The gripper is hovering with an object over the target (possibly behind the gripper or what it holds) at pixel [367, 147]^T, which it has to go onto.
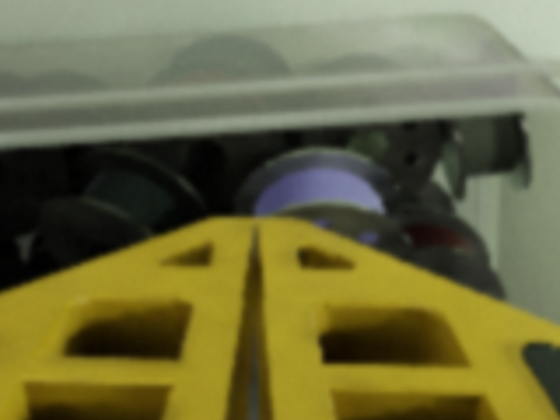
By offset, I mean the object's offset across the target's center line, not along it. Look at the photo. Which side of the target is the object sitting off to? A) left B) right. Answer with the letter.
A
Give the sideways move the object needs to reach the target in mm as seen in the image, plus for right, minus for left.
+7.9 mm
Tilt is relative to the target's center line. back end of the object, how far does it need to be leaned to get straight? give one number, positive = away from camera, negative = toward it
-11°
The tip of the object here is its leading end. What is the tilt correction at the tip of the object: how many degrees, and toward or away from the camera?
11° away from the camera
